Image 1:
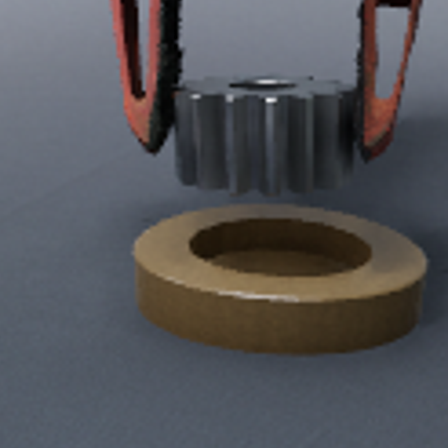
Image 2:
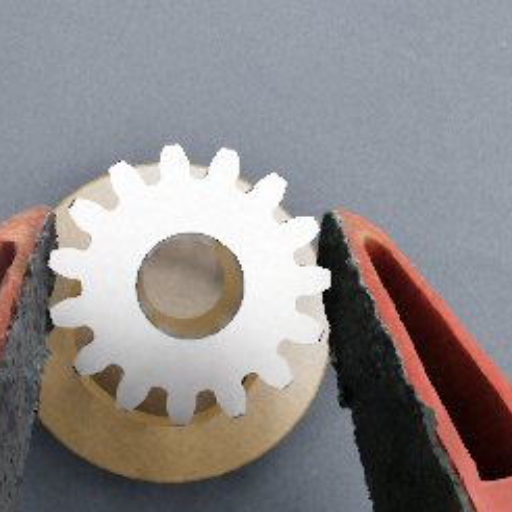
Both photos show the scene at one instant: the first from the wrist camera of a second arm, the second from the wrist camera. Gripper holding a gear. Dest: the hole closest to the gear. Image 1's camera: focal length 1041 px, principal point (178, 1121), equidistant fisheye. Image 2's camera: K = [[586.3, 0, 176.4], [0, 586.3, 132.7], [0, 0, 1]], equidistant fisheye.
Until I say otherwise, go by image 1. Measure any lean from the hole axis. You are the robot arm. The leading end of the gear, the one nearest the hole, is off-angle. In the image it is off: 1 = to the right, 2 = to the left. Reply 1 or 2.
1
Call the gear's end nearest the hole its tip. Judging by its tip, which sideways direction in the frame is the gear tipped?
Right
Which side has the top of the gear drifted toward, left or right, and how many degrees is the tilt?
Left, 2.3°
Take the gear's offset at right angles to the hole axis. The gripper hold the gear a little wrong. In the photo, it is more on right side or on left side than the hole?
Left side
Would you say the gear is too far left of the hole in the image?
Yes
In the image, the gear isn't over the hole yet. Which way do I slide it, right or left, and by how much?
Right, 4.2 mm
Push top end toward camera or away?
toward
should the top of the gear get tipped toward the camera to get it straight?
yes
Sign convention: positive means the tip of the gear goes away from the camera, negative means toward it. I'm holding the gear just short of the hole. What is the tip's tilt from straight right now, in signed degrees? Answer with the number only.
-3.1
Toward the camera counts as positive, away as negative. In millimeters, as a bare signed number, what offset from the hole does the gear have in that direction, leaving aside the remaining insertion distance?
10.4
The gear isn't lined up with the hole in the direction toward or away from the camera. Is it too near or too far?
Too near
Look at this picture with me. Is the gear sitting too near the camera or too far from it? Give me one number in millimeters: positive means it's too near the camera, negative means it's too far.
+10.4 mm
